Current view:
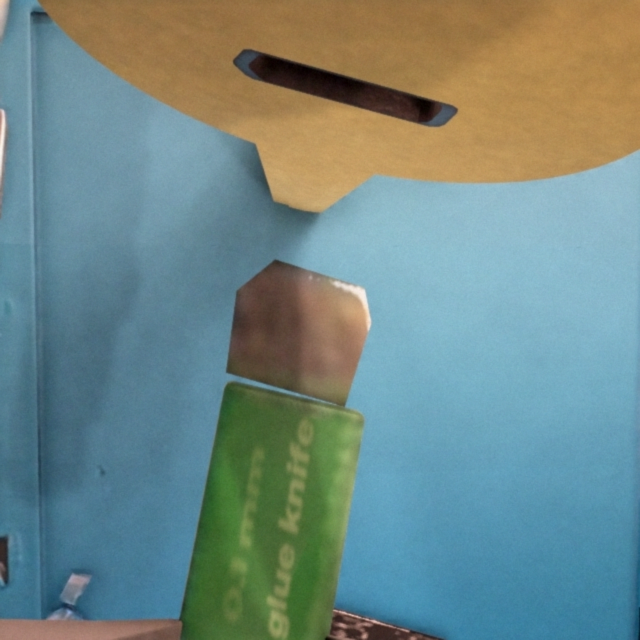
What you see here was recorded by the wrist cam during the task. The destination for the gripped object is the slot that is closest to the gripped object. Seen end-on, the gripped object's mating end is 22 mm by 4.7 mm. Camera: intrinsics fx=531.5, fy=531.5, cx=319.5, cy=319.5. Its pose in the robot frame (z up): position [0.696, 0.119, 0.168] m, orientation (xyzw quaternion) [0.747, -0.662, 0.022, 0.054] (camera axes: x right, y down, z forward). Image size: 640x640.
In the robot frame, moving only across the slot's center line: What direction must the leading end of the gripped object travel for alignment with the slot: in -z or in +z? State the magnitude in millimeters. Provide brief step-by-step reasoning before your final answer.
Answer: Move right ≈ -1.6 mm, along [-0.10, -0.99, 0.08]
Move away from the camera ≈ -9.1 mm, along [-0.01, -0.07, -1.00]
z: -1.6 × 0.08 + -9.1 × -1.0 = 9.0 mm
So: +z, 9.0 mm

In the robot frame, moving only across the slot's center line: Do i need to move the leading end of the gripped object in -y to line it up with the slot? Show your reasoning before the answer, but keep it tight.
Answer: Move right ≈ -1.6 mm, along [-0.10, -0.99, 0.08]
Move away from the camera ≈ -9.1 mm, along [-0.01, -0.07, -1.00]
y: -1.6 × -0.99 + -9.1 × -0.07 = 2.2 mm
So: No

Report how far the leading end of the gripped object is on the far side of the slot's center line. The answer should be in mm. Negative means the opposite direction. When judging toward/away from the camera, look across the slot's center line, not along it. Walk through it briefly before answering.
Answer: Leading end at (316, 267), slot at (344, 90)
Gap along the axis ≈ 22.2 mm
Pushed straight in, it lands at (350, 117)
Its miss has a component of 25.2 px away from the camera
Scale that way ≈ 2.77 px/mm
Offset = 25.2 / 2.77 = 9.1 mm
So: 9.1

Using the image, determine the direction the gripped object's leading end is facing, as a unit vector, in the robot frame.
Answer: [1.00, -0.07, -0.03]

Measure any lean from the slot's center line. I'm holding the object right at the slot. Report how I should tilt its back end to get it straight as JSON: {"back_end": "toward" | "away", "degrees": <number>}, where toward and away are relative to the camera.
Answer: {"back_end": "away", "degrees": 2}

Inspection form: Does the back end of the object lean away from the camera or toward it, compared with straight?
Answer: The back end leans 2° toward the camera.

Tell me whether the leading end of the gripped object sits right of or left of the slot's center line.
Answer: Right

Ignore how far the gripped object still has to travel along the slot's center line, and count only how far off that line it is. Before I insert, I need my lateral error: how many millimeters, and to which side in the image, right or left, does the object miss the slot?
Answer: 1.6 mm, right

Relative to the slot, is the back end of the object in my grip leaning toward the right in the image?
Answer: Yes

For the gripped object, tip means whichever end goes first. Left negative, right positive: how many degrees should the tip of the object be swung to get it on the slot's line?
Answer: 2°

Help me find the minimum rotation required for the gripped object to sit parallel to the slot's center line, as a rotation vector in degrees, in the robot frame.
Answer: [0, -2, -2]
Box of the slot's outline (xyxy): [248, 55, 440, 122]
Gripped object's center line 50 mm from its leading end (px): (252, 604)
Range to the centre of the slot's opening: 7.4 cm
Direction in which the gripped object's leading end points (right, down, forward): [0.19, -0.98, 0.00]
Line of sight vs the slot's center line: 68 degrees
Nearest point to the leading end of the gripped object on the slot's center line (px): (306, 260)
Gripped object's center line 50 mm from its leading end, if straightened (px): (243, 596)
